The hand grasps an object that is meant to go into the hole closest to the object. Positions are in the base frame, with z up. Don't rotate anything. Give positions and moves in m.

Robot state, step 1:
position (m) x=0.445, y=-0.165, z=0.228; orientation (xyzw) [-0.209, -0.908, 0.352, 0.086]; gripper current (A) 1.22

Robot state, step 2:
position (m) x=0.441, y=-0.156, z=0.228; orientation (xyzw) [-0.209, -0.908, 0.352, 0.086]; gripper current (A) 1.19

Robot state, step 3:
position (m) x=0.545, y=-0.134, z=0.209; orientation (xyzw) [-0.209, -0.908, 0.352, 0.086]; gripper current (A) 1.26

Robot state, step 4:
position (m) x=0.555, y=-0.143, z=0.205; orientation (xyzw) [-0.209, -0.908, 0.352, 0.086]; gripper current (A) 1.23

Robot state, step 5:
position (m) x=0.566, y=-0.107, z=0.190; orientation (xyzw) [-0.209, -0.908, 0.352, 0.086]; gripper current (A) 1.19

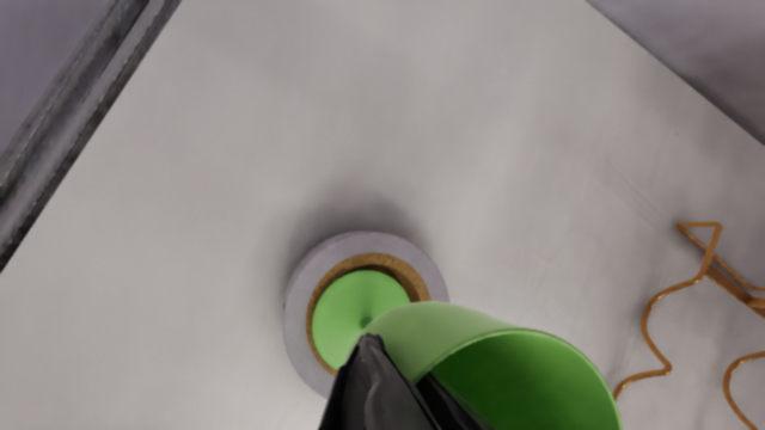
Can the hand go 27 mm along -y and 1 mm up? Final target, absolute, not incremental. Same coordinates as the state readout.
x=0.566, y=-0.134, z=0.191
